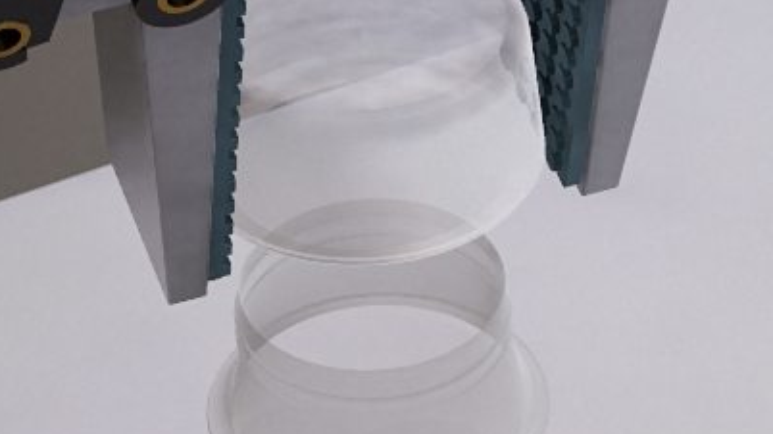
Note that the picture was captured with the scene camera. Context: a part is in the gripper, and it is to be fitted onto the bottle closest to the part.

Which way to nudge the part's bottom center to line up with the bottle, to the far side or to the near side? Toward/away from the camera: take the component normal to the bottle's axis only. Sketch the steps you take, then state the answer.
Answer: Bottom at (367, 164), bottle at (372, 302)
Gap along the axis ≈ 17.5 mm
Pushed straight on, it lands at (373, 276)
Its miss has a component of 25.6 px to the far side
Scale that way ≈ 5.33 px/mm
Offset = 25.6 / 5.33 = 4.8 mm
Answer: Near side
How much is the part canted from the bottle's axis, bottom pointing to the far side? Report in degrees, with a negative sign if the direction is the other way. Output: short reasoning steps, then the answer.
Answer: If it were straight, the part would be seen about 51° from end-on
It's seen about 54° from end-on
Its back end leans 54 - 51 = 3° to the far side, so its bottom points to the near side
Answer: -3
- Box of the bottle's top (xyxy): [234, 214, 511, 393]
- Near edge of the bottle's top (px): (377, 394)
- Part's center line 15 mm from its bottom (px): (361, 60)
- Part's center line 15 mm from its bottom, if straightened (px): (362, 65)
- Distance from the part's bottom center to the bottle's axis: 4.8 mm
